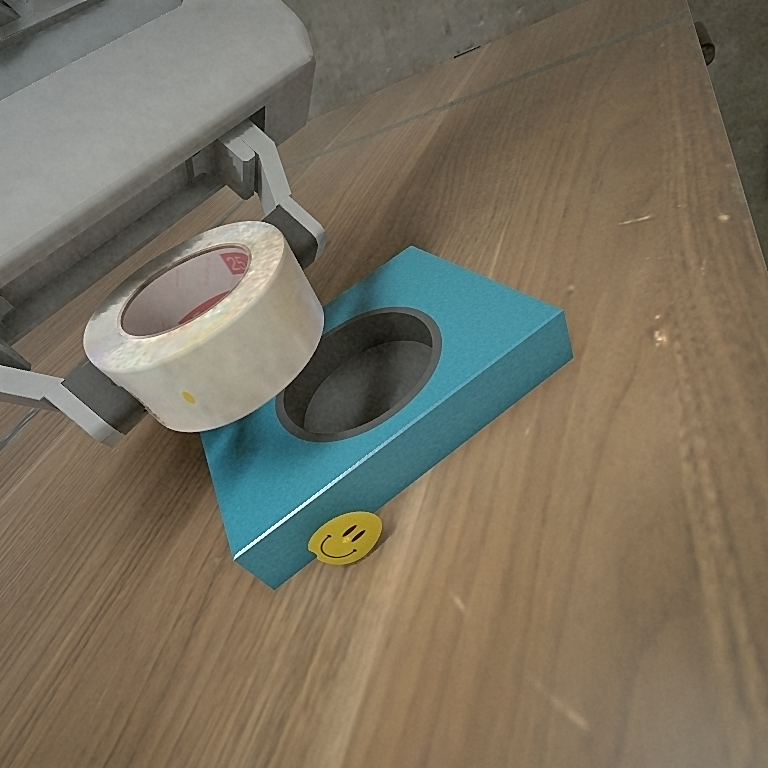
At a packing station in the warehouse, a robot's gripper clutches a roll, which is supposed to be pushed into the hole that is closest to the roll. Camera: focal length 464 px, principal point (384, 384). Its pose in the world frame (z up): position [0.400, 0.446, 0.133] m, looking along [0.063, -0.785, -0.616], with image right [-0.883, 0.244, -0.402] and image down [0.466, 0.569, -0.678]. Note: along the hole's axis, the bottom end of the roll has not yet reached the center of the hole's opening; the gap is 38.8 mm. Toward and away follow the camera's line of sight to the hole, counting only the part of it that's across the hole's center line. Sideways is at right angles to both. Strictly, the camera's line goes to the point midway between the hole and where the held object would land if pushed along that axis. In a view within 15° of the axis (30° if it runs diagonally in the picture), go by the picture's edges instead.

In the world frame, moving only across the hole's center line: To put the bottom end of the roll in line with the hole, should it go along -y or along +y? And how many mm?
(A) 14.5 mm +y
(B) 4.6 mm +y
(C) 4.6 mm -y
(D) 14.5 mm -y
D

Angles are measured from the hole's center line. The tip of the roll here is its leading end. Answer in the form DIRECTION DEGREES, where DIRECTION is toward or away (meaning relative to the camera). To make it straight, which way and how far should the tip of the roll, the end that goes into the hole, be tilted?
toward 6.8

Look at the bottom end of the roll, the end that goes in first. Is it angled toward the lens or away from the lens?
away

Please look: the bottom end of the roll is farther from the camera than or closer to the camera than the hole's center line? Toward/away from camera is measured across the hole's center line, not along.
closer

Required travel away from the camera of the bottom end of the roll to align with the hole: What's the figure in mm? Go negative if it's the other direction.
7.4

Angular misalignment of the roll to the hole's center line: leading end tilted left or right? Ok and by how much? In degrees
2.4° left

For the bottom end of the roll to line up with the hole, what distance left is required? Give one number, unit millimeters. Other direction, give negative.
-32.7

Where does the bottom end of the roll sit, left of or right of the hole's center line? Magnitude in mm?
32.7 mm left

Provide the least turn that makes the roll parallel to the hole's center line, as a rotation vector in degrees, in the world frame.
[6, 4, 0]

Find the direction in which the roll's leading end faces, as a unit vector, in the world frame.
[0.07, -0.11, -0.99]

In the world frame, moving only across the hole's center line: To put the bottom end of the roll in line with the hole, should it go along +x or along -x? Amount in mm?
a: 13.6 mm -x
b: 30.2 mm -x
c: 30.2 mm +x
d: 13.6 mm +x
b

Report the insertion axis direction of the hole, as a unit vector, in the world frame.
[0.00, 0.00, -1.00]
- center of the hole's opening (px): (356, 366)
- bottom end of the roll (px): (237, 351)
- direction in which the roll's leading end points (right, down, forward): [0.31, 0.64, 0.70]
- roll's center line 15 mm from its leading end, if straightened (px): (209, 317)
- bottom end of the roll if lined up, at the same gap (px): (309, 291)
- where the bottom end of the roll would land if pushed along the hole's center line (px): (296, 422)
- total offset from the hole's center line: 33.5 mm
